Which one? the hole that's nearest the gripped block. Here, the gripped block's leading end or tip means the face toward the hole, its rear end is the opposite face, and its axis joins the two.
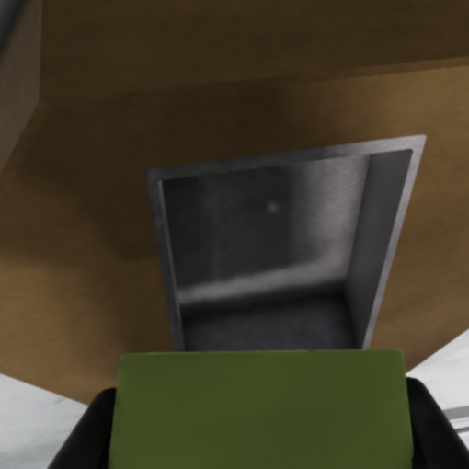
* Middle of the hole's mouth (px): (281, 288)
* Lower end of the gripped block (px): (264, 424)
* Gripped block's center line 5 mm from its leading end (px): (264, 461)
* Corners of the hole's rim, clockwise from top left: (157, 180), (413, 148), (360, 356), (188, 386)
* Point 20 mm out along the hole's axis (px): (306, 412)
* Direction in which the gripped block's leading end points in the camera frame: [-0.03, -0.81, 0.59]
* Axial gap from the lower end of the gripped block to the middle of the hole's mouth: 1.94 cm
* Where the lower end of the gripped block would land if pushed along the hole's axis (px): (244, 304)
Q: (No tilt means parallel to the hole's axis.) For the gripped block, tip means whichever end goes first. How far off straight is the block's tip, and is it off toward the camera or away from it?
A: 4°, toward the camera
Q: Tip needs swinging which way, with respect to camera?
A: Away from the camera.
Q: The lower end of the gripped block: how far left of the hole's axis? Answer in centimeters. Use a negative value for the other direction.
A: 0.62
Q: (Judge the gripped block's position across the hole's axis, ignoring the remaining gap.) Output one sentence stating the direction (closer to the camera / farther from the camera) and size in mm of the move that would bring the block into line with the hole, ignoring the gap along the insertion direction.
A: Move it 3.0 mm closer to the camera.
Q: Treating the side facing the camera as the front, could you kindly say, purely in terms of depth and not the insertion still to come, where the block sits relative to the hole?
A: Behind it
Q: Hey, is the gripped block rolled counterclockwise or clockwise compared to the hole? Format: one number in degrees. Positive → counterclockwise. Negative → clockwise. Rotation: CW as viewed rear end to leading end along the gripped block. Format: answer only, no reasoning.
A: 2
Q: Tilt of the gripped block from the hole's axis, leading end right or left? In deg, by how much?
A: Right, 10°
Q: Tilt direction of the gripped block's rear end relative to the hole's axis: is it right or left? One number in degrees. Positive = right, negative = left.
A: -10
